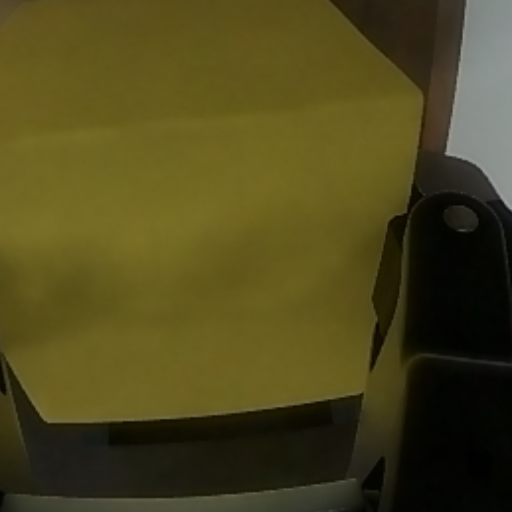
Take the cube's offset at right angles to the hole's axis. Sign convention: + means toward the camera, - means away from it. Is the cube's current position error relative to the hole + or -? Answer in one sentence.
The error is +.
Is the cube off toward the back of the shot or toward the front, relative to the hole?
Toward the front
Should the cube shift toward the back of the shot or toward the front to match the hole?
Toward the back
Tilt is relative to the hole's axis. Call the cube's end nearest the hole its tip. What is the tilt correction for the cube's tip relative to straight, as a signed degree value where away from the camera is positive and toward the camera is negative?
+16.4°
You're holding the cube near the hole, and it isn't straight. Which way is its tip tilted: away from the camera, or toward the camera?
toward
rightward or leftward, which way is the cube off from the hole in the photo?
leftward
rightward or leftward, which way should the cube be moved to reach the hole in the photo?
rightward
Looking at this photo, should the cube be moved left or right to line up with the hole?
It should be moved right.
